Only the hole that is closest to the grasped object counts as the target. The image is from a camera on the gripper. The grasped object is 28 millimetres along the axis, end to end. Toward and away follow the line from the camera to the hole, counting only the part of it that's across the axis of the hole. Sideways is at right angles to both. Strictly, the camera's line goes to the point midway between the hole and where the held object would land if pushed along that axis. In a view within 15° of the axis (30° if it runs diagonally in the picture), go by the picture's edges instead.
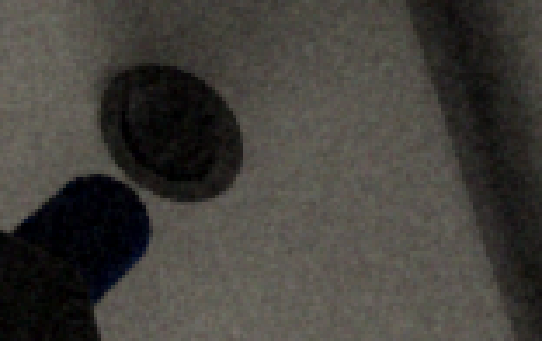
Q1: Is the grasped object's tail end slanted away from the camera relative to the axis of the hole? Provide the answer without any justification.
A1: No
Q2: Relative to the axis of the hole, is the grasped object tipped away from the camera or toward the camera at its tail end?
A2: Toward
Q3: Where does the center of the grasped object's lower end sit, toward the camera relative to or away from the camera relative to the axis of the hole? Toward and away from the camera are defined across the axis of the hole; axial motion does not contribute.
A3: Away
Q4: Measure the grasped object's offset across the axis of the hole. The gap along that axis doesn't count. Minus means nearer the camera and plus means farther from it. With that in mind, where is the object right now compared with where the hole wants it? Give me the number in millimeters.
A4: +3.8 mm
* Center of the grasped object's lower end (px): (103, 221)
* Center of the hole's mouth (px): (169, 134)
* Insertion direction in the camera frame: [0.46, -0.41, 0.79]
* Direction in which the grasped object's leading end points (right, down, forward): [0.41, -0.22, 0.89]
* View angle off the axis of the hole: 39°
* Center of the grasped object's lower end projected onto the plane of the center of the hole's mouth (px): (150, 164)
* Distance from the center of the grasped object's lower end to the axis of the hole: 0.0038 m
